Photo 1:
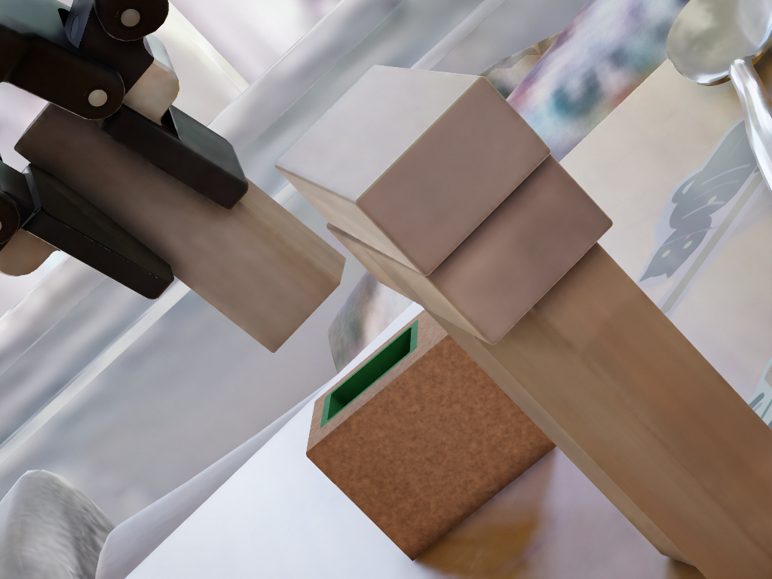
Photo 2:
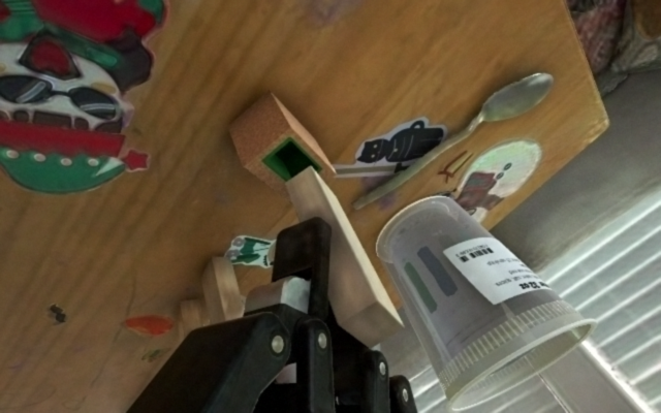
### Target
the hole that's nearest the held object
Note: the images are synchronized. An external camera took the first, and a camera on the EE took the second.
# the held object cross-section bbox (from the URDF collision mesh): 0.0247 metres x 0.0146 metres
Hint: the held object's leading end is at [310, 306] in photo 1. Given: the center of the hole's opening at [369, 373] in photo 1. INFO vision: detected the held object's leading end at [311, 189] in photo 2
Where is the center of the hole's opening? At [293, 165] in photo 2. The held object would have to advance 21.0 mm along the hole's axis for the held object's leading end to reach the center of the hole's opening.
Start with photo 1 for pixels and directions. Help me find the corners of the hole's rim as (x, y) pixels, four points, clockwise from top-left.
[331, 393], [411, 326], [409, 351], [326, 421]
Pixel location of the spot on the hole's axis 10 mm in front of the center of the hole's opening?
[340, 343]
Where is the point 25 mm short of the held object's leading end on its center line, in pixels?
[227, 239]
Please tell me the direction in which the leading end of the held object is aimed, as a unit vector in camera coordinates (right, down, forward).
[0.76, 0.62, 0.22]
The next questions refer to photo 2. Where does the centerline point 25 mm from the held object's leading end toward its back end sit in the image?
[327, 224]
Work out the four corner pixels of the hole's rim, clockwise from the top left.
[265, 161], [290, 140], [319, 168], [296, 187]
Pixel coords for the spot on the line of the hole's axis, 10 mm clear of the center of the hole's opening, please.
[300, 177]
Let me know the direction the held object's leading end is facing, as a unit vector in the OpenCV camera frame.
[-0.30, -0.62, 0.73]
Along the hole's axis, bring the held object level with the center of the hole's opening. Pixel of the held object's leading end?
[297, 163]
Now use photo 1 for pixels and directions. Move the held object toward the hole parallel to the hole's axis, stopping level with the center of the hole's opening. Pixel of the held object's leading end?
[372, 368]
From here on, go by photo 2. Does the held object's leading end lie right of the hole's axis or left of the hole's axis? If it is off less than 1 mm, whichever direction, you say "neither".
Right
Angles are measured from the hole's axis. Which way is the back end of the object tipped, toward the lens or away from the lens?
Toward the lens
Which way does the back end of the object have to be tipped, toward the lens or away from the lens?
Away from the lens
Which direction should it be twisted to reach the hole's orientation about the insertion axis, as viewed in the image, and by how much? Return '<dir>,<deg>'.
counterclockwise,5
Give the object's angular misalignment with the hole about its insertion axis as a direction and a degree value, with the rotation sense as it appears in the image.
clockwise 5 deg
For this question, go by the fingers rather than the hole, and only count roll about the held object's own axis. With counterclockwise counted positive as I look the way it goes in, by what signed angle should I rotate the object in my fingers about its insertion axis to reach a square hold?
6°
